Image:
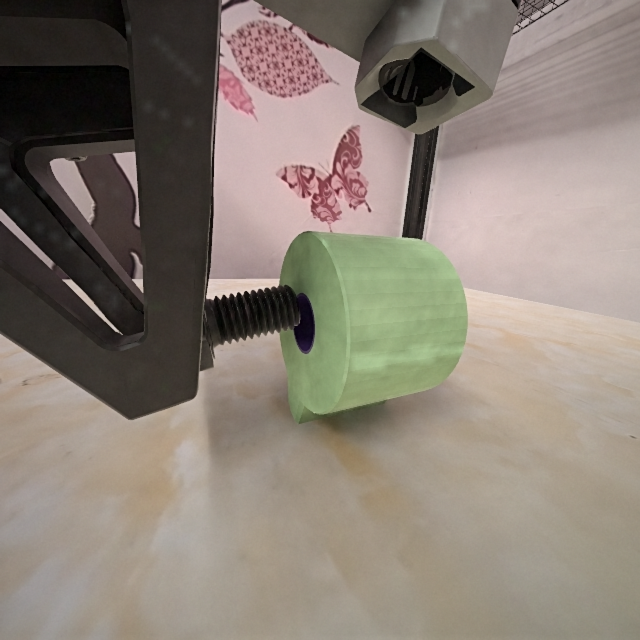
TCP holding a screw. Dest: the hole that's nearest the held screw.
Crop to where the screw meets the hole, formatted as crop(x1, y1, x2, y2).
crop(160, 220, 350, 410)
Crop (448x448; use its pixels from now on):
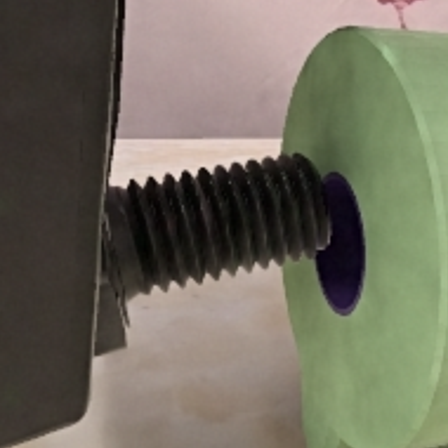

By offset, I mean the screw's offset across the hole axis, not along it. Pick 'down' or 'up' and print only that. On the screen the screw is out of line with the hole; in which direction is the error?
up

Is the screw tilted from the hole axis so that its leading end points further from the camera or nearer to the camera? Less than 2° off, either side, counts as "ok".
Nearer

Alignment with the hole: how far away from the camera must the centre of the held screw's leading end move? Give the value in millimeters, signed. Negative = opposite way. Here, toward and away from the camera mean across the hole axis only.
-3.2

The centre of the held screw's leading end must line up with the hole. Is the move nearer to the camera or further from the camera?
Nearer

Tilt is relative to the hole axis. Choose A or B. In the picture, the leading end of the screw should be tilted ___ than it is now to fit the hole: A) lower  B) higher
A

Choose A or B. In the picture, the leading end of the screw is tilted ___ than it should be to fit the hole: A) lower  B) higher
B
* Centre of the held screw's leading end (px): (314, 201)
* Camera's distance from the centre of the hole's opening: 8.2 cm
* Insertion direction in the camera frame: [0.91, -0.07, 0.42]
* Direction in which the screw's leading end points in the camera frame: [0.91, -0.20, 0.36]
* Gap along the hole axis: 1.4 mm
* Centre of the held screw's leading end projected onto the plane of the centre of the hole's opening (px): (324, 201)
